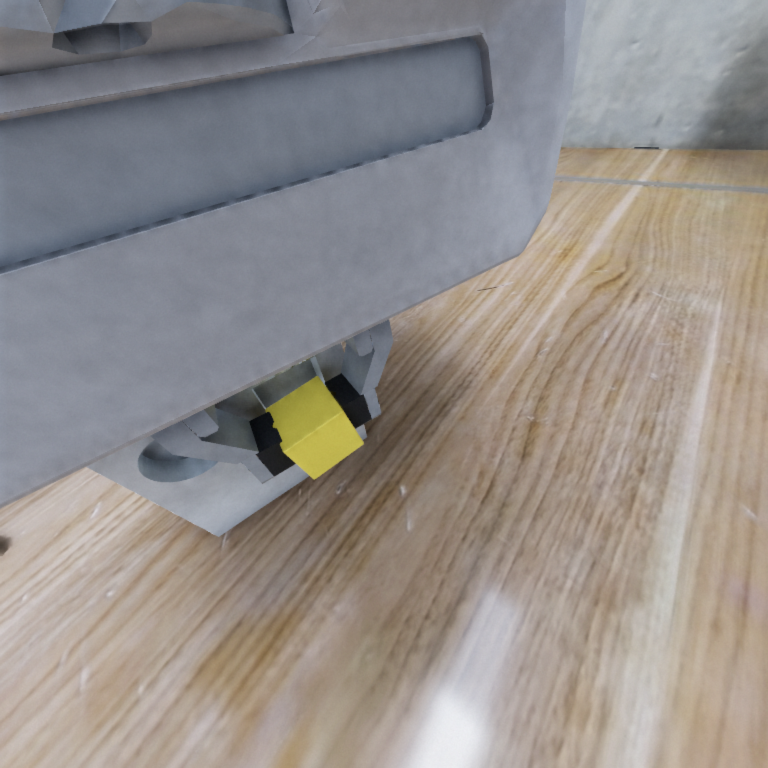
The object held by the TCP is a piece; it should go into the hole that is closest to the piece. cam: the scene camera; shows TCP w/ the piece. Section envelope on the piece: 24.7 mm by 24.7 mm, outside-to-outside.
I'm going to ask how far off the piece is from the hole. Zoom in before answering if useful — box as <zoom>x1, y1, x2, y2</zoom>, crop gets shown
<zoom>200, 330, 360, 490</zoom>
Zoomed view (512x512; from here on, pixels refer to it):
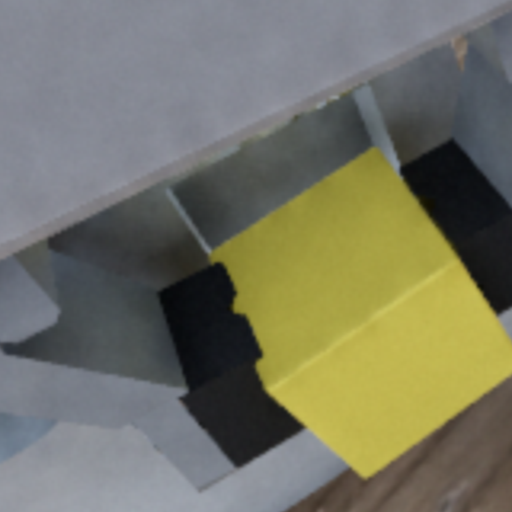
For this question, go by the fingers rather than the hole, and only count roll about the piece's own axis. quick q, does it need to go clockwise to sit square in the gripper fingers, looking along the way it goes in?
yes
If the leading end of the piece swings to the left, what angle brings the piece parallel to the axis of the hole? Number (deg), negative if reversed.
+3
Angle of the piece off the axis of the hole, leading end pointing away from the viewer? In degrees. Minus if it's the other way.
+4
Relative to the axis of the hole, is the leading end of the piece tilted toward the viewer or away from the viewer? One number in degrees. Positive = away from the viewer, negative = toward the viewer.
+4
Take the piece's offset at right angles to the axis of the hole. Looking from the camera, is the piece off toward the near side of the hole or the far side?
Far side
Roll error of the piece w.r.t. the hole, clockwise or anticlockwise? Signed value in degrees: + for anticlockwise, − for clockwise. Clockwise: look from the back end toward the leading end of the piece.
+8
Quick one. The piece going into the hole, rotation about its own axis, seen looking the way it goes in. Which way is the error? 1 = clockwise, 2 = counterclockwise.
2
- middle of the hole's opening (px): [306, 205]
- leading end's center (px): [337, 252]
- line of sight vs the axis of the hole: 44°
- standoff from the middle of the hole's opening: 8.9 mm
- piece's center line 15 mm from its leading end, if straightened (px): [387, 325]
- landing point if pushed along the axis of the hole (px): [310, 214]
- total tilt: 5°
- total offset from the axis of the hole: 1.9 mm
